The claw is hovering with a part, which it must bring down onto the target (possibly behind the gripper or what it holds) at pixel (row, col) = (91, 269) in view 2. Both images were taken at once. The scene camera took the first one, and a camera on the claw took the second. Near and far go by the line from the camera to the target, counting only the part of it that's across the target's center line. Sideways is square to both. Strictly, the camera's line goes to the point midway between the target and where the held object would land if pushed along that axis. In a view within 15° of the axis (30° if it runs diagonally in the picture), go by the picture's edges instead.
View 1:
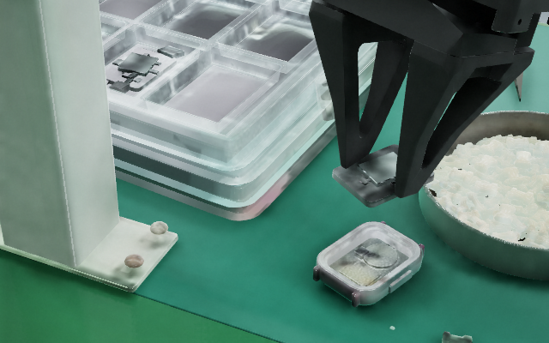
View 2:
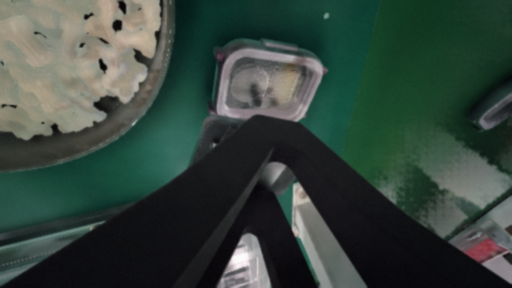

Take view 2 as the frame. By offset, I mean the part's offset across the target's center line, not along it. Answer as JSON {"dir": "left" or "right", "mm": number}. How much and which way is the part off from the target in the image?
{"dir": "left", "mm": 17.0}

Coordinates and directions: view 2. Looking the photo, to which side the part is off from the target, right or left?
Left

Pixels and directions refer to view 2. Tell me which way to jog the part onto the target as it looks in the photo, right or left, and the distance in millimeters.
Right, 17.0 millimeters

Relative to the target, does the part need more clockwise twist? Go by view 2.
No.

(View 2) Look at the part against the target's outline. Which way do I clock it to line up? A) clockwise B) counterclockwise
B

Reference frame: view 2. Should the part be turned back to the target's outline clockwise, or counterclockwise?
counterclockwise
